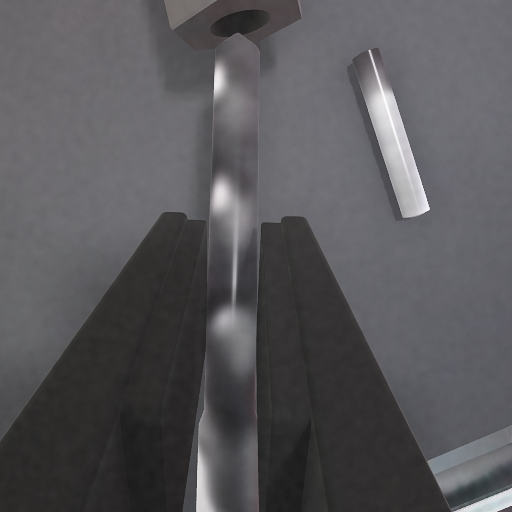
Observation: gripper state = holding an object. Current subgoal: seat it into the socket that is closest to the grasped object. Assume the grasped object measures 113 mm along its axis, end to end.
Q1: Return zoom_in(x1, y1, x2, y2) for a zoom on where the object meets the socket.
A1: zoom_in(80, 0, 330, 250)
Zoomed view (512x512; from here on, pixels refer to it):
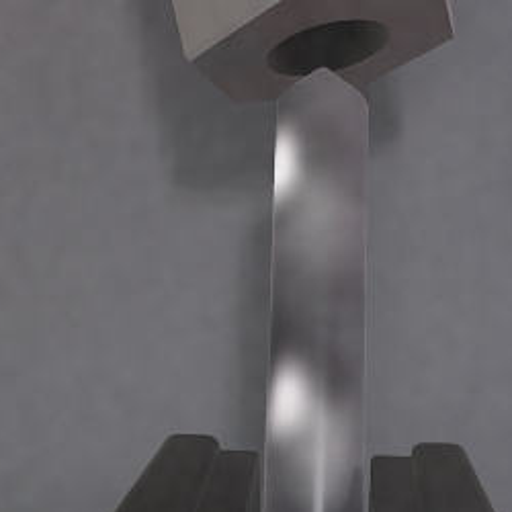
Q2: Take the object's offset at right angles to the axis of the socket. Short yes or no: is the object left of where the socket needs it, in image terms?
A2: Yes
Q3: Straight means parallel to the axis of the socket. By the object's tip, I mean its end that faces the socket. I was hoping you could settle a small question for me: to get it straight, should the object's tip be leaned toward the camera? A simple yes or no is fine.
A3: Yes
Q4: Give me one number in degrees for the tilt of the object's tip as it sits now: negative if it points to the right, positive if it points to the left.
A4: -12°
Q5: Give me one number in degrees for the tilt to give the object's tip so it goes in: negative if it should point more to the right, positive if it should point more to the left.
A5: +12°
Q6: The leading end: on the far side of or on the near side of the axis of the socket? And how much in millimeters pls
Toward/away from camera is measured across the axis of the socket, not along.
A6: near side, 3 mm
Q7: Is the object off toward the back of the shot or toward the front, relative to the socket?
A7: Toward the front
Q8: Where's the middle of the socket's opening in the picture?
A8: [327, 49]
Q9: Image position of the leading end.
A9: [323, 70]
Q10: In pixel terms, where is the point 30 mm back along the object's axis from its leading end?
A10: [316, 404]
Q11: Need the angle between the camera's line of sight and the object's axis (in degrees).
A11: 57°
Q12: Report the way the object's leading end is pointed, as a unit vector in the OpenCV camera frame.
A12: [0.02, -0.99, 0.11]
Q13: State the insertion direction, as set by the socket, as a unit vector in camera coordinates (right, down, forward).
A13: [-0.22, -0.97, -0.12]
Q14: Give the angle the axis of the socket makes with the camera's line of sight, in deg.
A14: 70°
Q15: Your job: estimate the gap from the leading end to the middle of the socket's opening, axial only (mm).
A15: 3 mm
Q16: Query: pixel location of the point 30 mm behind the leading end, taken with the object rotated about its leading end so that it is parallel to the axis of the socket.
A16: [395, 406]
